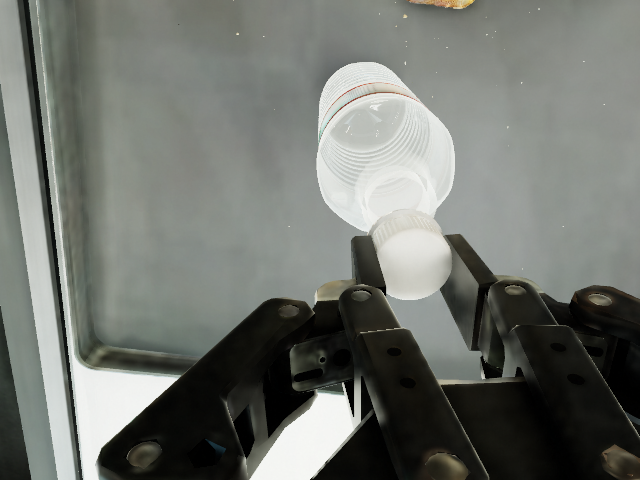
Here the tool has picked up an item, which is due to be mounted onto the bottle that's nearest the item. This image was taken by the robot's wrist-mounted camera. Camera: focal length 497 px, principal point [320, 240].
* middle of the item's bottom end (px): [403, 245]
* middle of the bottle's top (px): [398, 207]
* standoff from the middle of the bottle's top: 9.3 mm
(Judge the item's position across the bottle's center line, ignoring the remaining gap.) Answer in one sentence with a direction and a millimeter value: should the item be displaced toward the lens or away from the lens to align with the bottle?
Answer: It should be displaced 10.3 mm toward the lens.
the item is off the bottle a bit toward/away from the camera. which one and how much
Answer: away, 10.3 mm
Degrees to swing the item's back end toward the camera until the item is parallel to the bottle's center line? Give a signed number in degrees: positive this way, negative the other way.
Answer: -1
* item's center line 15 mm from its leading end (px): [412, 264]
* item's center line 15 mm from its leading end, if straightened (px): [409, 266]
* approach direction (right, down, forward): [0.02, -0.43, 0.90]
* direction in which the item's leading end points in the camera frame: [-0.04, -0.40, 0.91]
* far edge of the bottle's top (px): [406, 234]
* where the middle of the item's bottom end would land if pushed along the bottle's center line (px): [400, 233]
